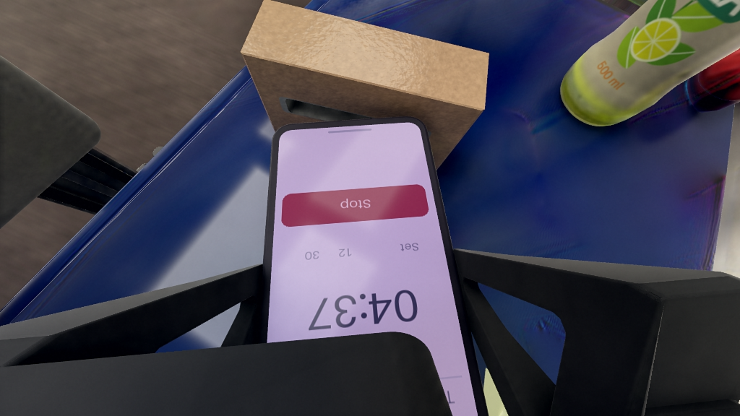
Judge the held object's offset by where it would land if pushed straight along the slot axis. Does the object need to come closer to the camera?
No.
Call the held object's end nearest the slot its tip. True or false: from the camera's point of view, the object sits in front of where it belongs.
True
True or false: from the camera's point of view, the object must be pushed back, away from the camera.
True
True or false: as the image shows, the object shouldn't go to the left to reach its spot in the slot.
True
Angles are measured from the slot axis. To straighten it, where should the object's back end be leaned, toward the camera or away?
It should be leaned away from the camera.
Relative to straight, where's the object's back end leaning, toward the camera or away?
It's leaning toward the camera.
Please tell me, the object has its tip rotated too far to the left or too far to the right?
Too far to the left.
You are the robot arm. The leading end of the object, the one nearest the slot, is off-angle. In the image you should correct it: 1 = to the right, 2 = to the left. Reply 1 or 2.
1
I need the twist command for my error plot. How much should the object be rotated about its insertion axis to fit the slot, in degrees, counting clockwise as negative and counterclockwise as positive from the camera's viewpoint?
-6°
